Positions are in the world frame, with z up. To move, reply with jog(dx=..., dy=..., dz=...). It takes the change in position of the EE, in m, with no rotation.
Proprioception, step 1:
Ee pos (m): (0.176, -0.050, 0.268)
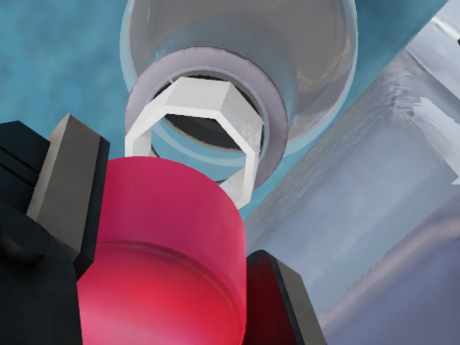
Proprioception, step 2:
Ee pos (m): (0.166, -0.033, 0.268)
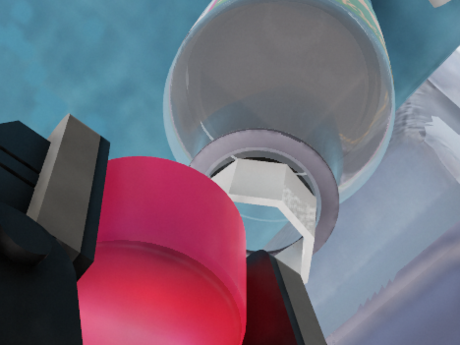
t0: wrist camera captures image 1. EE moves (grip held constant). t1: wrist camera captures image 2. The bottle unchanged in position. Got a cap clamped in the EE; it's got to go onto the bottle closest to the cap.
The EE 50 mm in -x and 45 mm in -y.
jog(dx=-0.050, dy=-0.045, dz=0.000)
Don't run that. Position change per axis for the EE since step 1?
(-0.010, 0.017, 0.000)
